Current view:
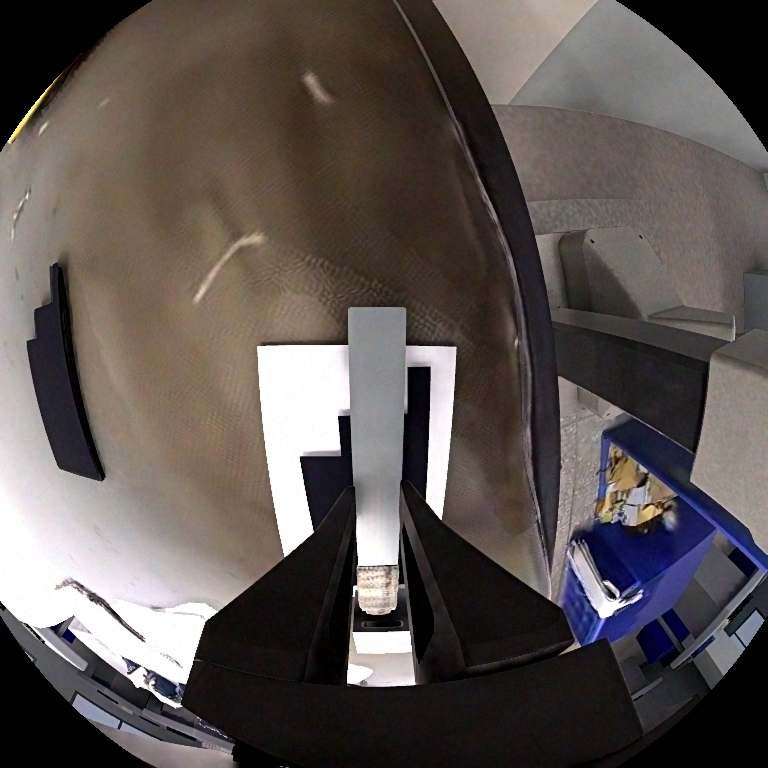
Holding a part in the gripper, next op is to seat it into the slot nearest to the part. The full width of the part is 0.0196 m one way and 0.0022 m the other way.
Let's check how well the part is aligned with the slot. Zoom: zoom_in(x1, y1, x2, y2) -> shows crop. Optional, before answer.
zoom_in(310, 510, 470, 670)
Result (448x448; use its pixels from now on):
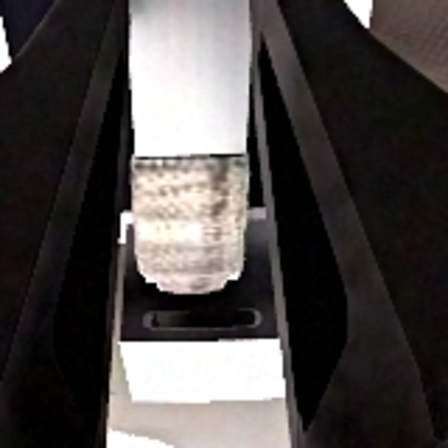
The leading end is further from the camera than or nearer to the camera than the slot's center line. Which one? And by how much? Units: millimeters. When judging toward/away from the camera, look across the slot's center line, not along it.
Nearer, 1.7 mm
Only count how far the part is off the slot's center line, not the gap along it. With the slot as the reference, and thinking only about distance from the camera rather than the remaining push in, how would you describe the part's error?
Closer to the camera than the target
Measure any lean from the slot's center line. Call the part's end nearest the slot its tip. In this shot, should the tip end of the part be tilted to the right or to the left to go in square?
It should be tilted to the right.
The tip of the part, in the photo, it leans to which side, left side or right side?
left
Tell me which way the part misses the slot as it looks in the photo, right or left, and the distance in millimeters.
Left, 1.8 millimeters
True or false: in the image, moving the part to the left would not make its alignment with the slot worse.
False
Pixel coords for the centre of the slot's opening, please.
(202, 319)
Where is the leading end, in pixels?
(191, 289)
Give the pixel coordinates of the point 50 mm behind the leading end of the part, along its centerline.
(189, 129)
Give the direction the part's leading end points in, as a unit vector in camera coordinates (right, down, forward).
[-0.01, 0.96, 0.29]
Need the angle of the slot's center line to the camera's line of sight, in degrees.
29 degrees
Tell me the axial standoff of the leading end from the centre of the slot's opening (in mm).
16.3 mm
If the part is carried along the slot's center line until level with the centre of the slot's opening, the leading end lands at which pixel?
(194, 326)
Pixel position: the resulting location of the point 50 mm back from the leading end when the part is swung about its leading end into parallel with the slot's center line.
(179, 128)
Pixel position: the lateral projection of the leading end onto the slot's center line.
(200, 282)
